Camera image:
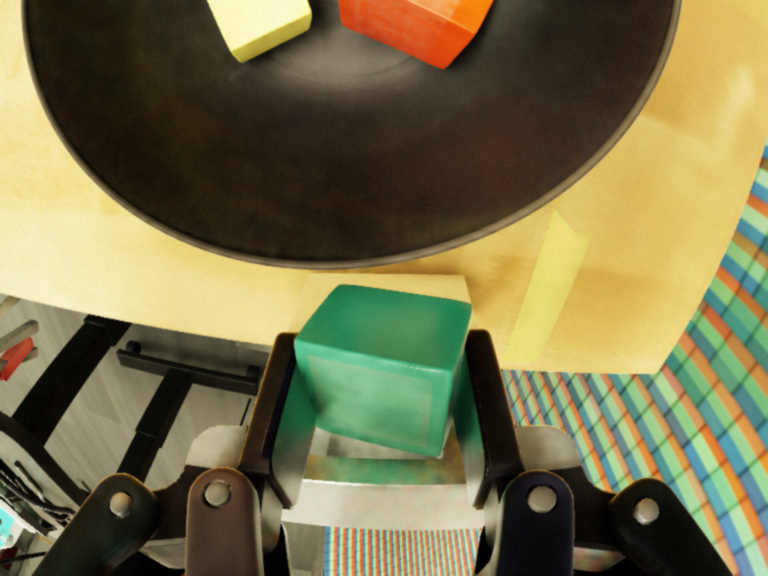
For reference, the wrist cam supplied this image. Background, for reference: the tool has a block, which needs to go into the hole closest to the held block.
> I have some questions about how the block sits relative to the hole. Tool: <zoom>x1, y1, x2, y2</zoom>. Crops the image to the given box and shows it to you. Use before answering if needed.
<zoom>250, 300, 490, 540</zoom>
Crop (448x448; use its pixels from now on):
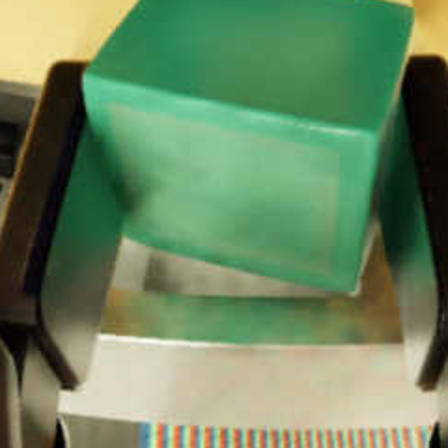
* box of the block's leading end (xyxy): [119, 134, 390, 303]
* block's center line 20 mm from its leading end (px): (261, 118)
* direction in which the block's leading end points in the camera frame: [0.00, 0.83, 0.55]
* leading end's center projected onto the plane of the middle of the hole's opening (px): (260, 226)
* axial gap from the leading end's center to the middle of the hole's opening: 3 mm
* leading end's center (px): (260, 212)

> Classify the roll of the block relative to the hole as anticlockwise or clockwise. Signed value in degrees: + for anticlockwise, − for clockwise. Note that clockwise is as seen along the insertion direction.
-14
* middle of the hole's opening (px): (244, 226)

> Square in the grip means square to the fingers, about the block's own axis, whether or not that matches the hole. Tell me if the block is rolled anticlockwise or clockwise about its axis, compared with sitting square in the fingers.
clockwise
